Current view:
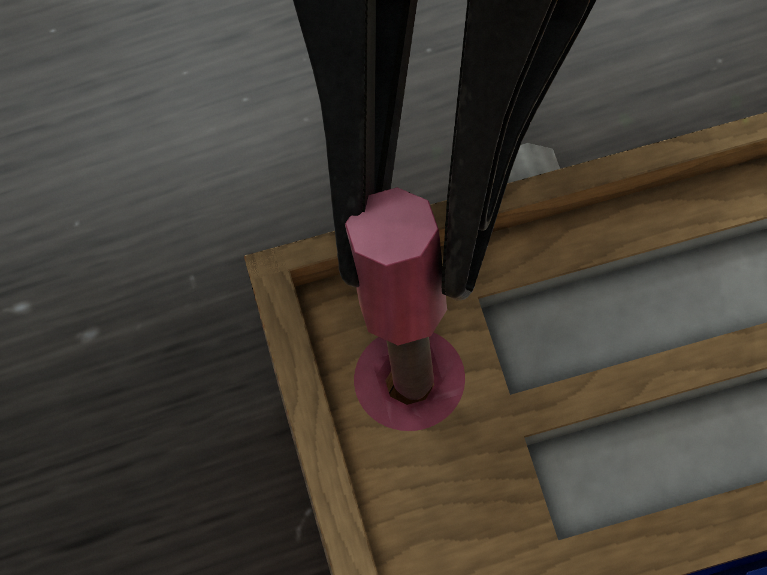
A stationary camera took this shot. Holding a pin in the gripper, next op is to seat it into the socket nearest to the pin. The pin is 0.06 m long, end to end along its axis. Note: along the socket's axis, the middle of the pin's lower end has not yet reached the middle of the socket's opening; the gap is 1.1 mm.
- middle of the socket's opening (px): (409, 378)
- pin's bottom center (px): (414, 388)
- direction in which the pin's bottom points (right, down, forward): [0.08, 0.51, 0.86]
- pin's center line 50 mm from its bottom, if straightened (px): (404, 283)
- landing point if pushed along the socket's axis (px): (415, 391)
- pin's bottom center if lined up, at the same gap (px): (409, 376)
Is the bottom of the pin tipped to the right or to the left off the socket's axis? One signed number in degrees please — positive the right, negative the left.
+1
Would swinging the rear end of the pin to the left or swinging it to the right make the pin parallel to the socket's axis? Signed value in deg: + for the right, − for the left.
+1
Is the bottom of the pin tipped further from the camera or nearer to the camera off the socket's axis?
nearer
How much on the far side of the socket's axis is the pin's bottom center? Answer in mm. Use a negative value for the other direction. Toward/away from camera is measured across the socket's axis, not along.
-2.7
